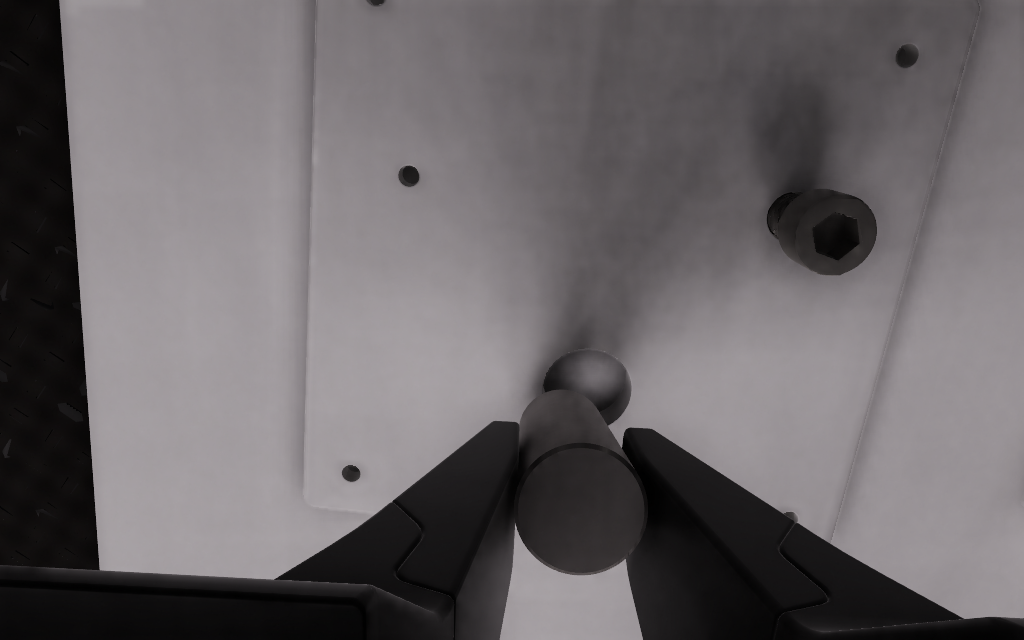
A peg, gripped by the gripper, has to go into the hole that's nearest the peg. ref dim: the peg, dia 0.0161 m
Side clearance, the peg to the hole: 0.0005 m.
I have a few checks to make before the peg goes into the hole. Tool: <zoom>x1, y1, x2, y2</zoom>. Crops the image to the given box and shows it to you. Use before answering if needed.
<zoom>350, 230, 760, 640</zoom>
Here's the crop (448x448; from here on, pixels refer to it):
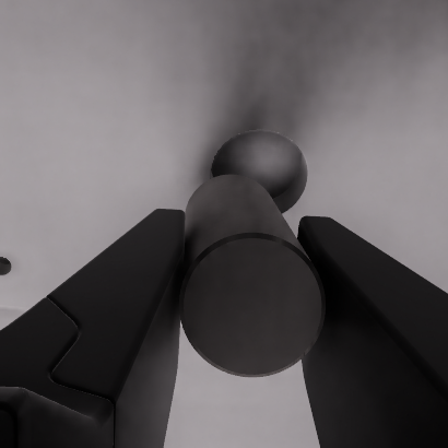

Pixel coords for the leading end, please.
[230, 220]

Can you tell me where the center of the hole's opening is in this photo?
[258, 175]

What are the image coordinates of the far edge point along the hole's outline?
[265, 218]

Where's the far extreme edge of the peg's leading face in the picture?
[238, 265]

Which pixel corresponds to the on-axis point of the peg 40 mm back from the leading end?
[246, 283]

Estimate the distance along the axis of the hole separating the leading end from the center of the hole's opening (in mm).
6.7 mm

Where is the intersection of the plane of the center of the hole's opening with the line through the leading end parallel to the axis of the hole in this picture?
[228, 203]

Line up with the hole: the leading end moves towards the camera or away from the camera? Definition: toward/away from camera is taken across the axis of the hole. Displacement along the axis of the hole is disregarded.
towards

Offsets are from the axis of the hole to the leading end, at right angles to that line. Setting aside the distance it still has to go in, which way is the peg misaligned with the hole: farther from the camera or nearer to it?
Farther

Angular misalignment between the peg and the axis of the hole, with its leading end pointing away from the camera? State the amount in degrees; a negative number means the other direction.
14.8

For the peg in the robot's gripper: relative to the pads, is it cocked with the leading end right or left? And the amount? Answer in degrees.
right, 0.6°

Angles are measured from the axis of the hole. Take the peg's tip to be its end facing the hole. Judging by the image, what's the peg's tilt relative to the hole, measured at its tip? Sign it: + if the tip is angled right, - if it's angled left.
-2.2°
